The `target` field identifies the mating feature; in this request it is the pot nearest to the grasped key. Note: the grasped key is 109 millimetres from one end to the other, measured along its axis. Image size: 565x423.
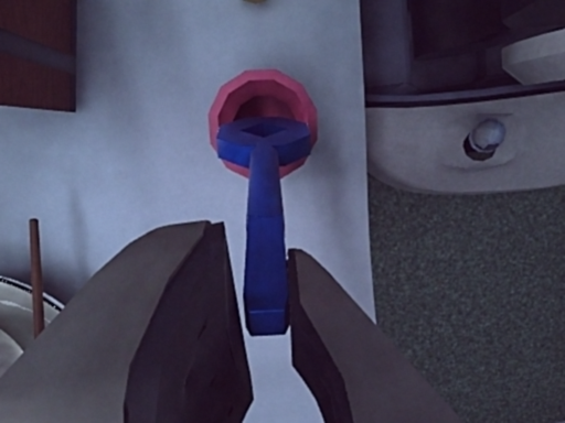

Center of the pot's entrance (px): [263, 126]
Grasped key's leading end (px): [263, 126]
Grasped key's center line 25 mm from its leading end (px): [264, 147]
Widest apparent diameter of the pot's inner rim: 94 px
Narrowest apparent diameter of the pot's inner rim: 90 px
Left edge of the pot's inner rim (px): [217, 126]
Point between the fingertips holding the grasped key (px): [266, 247]
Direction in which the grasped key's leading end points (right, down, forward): [-0.05, -0.50, 0.86]
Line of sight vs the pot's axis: 1 degree
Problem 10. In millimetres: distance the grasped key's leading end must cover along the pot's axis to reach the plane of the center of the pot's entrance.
Hard to tell from nearly end-on: roughly 0 to 12 mm. A look from the side would help.
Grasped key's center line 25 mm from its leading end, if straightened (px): [262, 125]
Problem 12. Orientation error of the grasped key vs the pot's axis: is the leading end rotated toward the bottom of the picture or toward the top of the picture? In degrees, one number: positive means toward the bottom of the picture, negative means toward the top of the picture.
-18
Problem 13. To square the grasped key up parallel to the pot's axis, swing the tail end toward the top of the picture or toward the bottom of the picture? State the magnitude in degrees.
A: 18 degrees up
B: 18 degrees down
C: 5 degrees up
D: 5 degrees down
A
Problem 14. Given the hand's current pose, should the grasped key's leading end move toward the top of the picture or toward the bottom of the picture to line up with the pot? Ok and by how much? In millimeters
0.1 mm down
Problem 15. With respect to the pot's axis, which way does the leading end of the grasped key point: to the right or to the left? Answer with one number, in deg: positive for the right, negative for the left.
-1
